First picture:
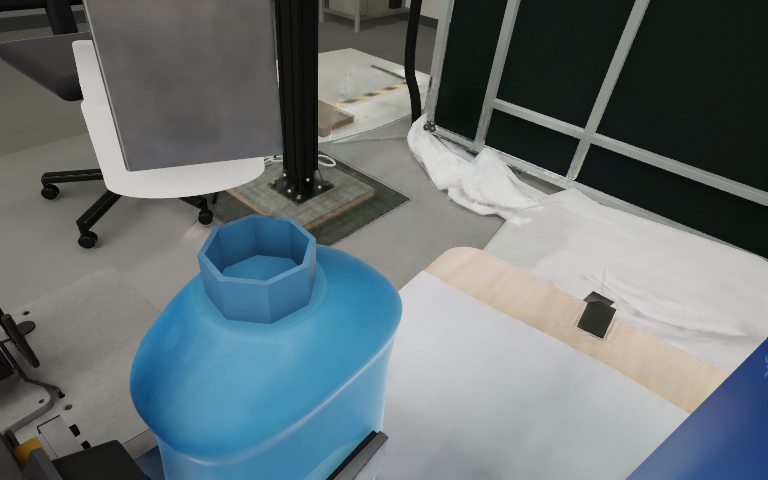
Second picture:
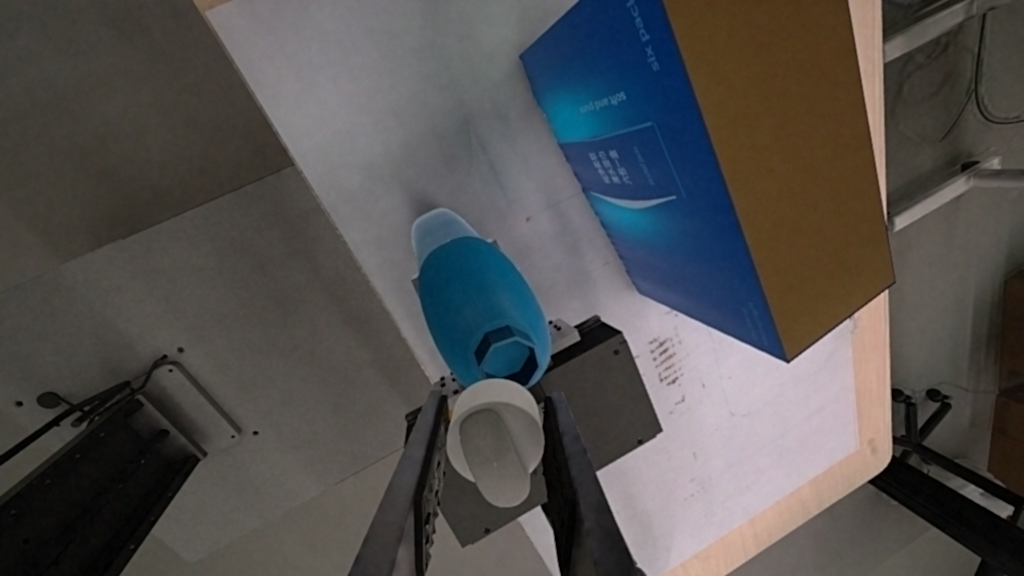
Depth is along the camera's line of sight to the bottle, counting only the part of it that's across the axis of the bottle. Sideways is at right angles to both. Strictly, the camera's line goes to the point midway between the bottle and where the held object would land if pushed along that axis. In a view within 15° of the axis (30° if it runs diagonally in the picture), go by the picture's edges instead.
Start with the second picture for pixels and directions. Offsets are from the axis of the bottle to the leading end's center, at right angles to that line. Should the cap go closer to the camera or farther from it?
Closer
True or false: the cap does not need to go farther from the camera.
True
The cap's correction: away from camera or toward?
Toward the camera.
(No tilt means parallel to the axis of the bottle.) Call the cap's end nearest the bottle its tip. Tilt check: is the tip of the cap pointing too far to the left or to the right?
right
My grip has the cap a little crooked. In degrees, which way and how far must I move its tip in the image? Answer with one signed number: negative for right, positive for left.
12°
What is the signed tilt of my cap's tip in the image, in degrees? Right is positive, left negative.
12°
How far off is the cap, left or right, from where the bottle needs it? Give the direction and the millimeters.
13.6 mm left
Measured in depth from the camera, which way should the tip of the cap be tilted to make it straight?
Toward the camera
